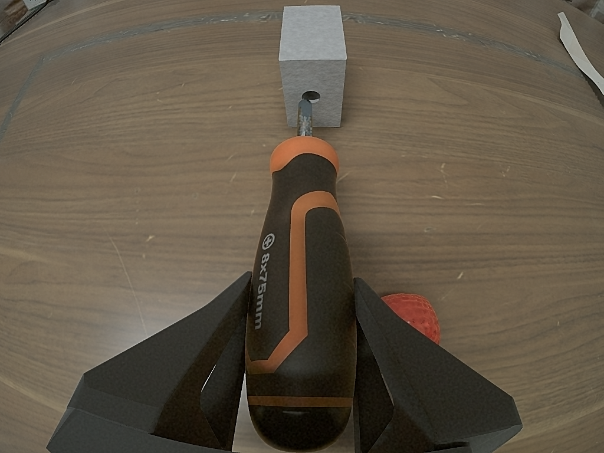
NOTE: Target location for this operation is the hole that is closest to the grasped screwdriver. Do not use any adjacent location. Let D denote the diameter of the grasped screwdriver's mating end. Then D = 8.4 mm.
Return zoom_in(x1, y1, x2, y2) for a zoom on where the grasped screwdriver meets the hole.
zoom_in(250, 70, 350, 170)
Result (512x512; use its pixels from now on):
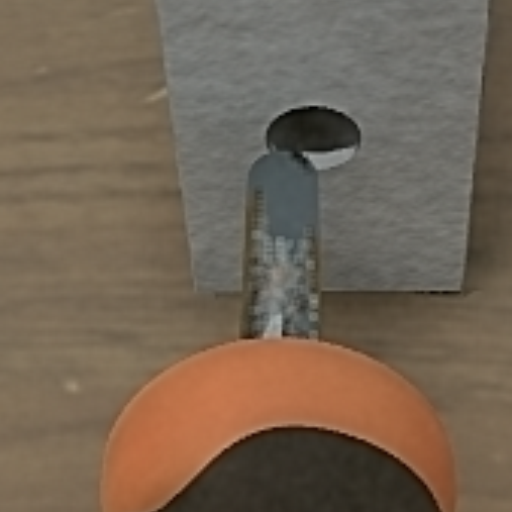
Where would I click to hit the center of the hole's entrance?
(313, 138)
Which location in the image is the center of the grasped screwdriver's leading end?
(283, 179)
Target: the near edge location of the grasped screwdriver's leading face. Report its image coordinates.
(282, 149)
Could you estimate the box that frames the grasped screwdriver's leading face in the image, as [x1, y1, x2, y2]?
[247, 149, 319, 208]
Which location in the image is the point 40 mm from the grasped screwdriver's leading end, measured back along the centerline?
(280, 400)
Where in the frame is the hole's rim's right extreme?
(361, 138)
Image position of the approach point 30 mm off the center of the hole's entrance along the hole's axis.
(313, 341)
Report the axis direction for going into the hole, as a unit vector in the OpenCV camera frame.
[0.01, -0.95, 0.32]
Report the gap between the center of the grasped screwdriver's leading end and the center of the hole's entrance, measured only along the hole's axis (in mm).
6 mm
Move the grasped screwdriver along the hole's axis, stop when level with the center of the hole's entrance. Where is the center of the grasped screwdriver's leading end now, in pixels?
(283, 139)
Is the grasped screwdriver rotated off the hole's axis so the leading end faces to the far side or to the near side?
far side
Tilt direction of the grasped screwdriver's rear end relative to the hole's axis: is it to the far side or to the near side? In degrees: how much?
near side, 16°
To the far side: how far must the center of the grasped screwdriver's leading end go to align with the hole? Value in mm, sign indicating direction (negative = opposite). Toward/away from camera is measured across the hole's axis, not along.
0
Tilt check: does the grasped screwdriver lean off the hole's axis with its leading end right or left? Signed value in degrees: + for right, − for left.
0
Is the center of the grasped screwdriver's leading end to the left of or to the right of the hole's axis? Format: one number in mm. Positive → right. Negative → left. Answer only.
-3
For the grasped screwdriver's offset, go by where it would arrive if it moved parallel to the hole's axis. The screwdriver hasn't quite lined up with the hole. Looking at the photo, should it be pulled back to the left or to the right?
It should be pulled back to the right.
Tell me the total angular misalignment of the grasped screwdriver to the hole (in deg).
16°
